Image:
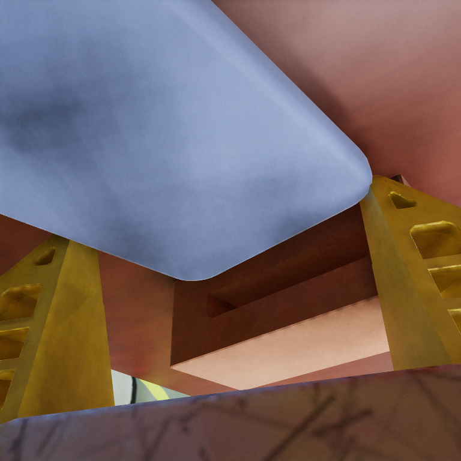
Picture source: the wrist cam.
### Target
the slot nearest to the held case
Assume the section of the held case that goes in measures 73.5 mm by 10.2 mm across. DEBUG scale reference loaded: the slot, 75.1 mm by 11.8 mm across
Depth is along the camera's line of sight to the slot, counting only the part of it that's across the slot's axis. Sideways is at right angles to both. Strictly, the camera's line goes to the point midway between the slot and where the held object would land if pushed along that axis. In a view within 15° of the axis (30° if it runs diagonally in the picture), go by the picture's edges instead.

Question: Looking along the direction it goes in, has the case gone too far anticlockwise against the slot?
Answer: Yes

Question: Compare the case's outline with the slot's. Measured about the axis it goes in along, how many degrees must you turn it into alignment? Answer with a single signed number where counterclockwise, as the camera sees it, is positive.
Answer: -1.7 degrees

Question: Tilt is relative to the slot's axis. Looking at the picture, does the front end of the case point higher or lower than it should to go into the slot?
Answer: higher

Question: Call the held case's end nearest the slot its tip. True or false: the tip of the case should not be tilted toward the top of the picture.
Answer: True

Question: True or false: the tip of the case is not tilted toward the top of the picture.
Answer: False

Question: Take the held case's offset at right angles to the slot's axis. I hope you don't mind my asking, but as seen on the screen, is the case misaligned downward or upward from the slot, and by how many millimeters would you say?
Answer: Upward, 12.3 mm

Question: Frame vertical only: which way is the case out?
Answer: Toward the top

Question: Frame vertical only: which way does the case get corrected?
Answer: Toward the bottom

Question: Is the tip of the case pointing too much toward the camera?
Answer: No

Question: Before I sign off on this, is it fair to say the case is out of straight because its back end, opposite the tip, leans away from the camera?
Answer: No

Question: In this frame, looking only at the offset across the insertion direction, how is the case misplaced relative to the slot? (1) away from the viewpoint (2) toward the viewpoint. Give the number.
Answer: 2
